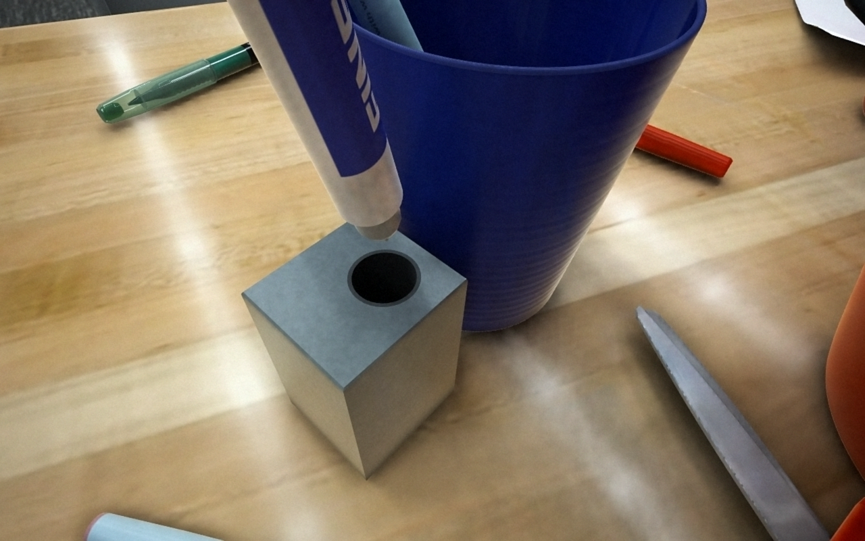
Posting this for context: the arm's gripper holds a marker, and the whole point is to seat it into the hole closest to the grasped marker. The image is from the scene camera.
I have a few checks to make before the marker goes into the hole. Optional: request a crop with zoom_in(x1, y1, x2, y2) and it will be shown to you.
zoom_in(170, 0, 560, 390)
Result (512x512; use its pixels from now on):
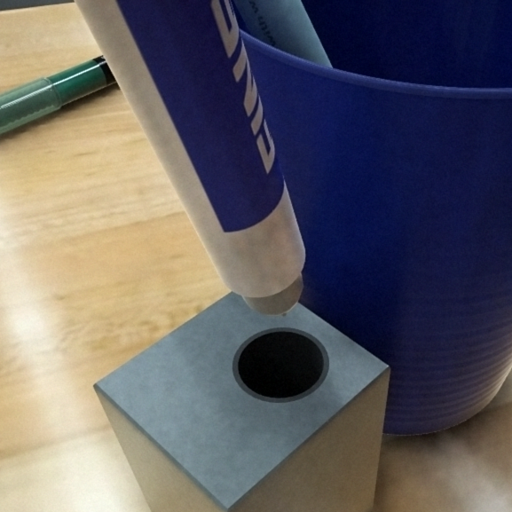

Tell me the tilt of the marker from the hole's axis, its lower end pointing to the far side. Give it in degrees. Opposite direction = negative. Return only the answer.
13

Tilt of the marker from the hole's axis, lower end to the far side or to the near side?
Far side

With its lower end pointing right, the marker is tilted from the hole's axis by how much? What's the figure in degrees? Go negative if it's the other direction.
9

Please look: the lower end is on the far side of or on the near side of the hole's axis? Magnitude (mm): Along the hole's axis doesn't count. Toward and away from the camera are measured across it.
Far side, 0.4 mm
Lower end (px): (283, 314)
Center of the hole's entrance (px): (281, 363)
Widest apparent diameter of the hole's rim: 86 px
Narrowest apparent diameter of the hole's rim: 66 px
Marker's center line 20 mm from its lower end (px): (252, 235)
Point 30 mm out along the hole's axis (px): (268, 216)
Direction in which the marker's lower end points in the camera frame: [0.11, 0.42, 0.90]
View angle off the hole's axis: 39°
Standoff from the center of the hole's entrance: 11.2 mm
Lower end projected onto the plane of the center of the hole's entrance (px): (287, 360)
